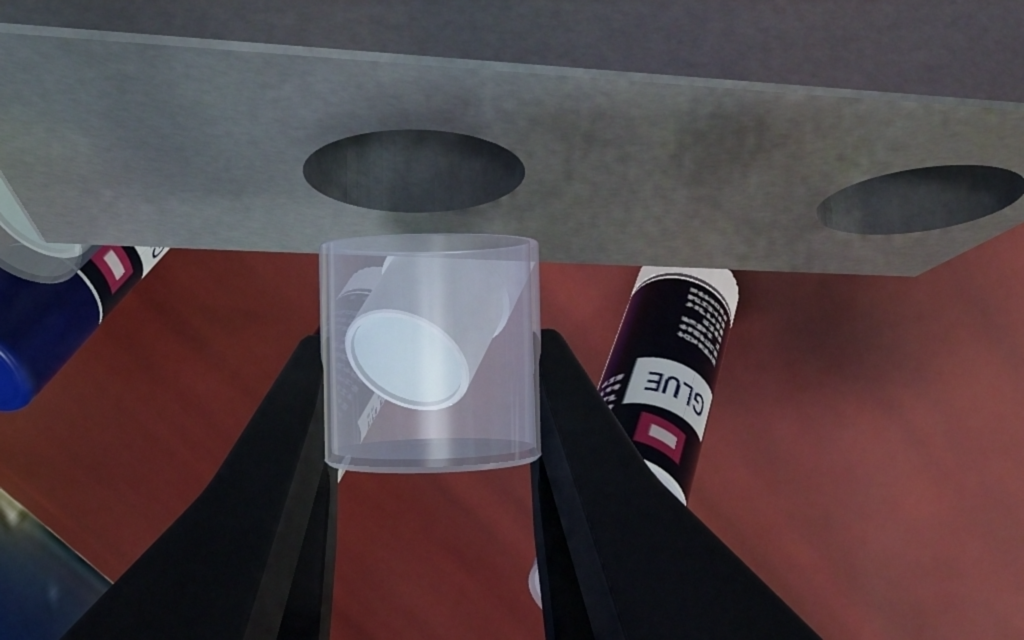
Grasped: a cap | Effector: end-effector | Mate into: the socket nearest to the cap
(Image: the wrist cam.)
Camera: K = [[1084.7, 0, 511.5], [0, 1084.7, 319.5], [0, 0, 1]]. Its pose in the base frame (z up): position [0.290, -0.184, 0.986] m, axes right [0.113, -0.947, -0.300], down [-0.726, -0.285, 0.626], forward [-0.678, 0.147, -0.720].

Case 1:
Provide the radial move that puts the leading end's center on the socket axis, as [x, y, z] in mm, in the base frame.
[-0.1, 1.5, 0.6]

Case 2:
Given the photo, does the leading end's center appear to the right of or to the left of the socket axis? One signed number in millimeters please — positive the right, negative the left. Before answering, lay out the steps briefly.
Leading end at [429, 243], socket at [414, 175]
Gap along the axis ≈ 8.4 mm
Pushed straight in, it lands at [429, 175]
Its miss has a component of 14.1 px to the right
Scale that way ≈ 8.59 px/mm
Offset = 14.1 / 8.59 = 1.6 mm
Answer: 1.6

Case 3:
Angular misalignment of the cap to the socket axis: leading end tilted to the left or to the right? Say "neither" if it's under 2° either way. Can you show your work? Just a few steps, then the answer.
Leading end at [429, 243]
20 mm back along its center line: [433, 418]
If it were straight, that would be at [430, 416]
The difference has a component of 2.5 px to the right
At about 8.9 px/mm, that's 2.5 / 8.9 = 0.3 mm
Its rear end leans asin(0.3 / 20) = 1° that way, so its leading end points to the left
Answer: neither

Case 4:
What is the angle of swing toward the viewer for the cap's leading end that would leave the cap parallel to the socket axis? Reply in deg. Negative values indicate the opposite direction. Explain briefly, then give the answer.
If it were straight, the cap would be seen about 72° from end-on
It's seen about 85° from end-on
Its rear end leans 85 - 72 = 13° away from the viewer, so its leading end points toward the viewer
Answer: -13

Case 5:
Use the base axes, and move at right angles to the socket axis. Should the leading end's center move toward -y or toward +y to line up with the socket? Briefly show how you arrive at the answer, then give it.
Move to the right ≈ -1.6 mm, along [0.06, -0.93, -0.36]
Move away from the viewer ≈ 0.0 mm, along [-0.84, 0.15, -0.52]
y: -1.6 × -0.93 + 0.0 × 0.15 = 1.5 mm
Answer: +y

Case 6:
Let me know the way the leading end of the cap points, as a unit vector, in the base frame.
[0.71, 0.31, -0.63]
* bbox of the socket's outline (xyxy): [302, 129, 524, 212]
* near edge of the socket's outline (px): [413, 129]
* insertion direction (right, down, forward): [-0.03, -0.97, 0.24]
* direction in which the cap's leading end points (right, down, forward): [-0.02, -1.00, 0.01]
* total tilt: 13°
